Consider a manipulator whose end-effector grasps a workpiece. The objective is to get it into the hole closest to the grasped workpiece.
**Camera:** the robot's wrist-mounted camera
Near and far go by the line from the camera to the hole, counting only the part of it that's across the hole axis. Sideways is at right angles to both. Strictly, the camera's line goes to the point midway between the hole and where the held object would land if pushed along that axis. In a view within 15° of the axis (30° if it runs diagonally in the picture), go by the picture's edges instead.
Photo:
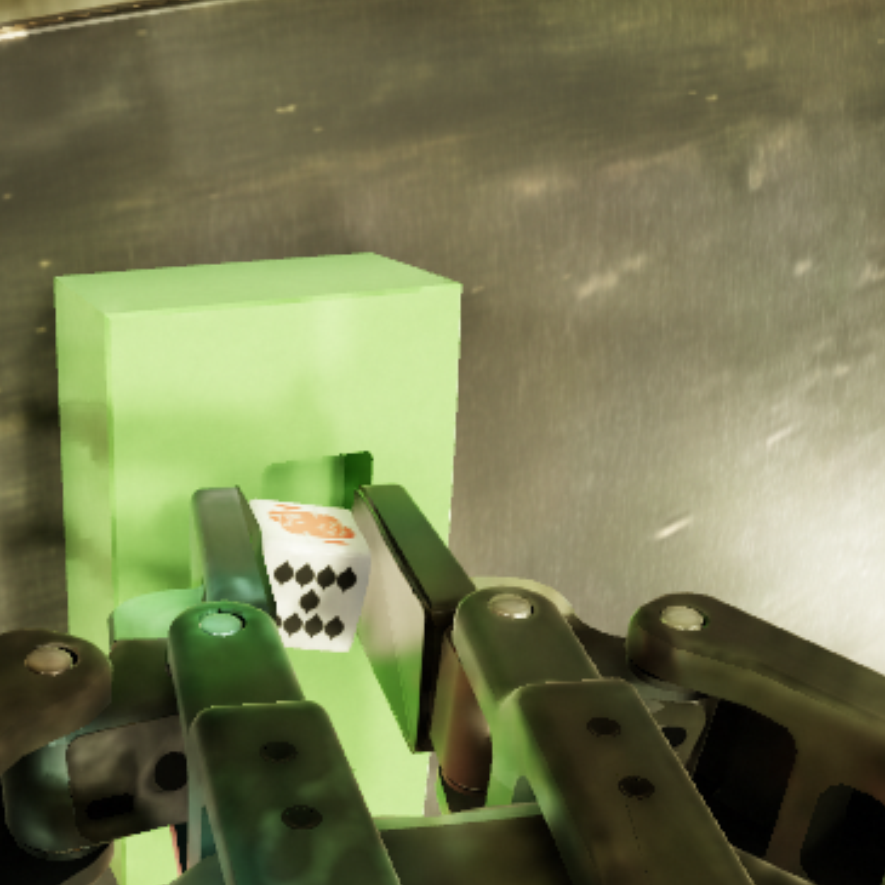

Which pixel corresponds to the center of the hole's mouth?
x=317, y=514

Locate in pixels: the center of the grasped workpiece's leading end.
x=289, y=550

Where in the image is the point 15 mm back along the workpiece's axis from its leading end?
x=307, y=598

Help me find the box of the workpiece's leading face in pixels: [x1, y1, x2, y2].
[226, 495, 353, 602]

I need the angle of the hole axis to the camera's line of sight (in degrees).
33°

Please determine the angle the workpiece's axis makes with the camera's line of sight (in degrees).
28°

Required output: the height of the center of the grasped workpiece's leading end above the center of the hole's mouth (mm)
5 mm

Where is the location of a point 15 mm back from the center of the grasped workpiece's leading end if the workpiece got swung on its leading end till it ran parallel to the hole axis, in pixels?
x=333, y=590

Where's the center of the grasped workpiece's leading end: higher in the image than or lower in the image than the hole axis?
lower

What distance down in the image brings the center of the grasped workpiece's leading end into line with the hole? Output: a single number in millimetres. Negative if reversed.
-7

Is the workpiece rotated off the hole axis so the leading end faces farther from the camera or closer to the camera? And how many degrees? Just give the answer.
farther, 9°

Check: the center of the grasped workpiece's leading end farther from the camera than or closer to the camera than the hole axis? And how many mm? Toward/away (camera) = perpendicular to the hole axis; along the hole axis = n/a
closer, 3 mm

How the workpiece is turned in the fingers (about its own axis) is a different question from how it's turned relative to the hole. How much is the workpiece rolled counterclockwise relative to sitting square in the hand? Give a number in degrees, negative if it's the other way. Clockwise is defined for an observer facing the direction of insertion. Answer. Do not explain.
-8

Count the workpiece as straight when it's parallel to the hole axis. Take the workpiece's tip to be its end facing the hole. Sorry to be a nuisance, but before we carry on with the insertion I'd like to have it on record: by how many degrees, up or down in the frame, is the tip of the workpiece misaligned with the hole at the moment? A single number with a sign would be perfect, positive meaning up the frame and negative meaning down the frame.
+12°

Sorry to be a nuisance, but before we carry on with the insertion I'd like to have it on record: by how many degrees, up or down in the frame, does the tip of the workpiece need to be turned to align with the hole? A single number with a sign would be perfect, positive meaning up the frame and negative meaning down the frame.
-12°

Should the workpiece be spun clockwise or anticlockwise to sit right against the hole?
anticlockwise

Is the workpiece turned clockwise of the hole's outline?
Yes.

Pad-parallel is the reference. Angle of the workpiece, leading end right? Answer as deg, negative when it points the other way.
0
